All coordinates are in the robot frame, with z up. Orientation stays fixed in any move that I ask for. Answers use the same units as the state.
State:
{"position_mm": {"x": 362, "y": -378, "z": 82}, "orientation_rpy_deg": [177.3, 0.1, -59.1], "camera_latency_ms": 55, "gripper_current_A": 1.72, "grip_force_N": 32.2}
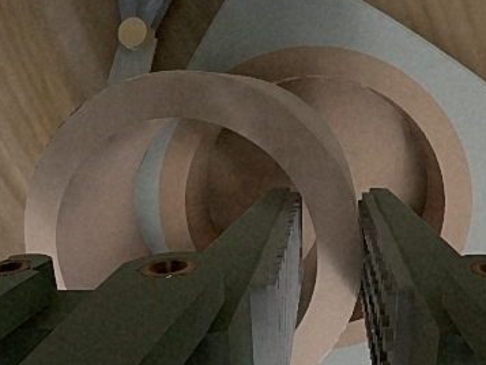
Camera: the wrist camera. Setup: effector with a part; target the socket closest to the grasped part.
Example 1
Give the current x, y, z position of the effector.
{"x": 362, "y": -378, "z": 82}
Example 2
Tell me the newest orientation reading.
[177.3, 0.1, -59.1]
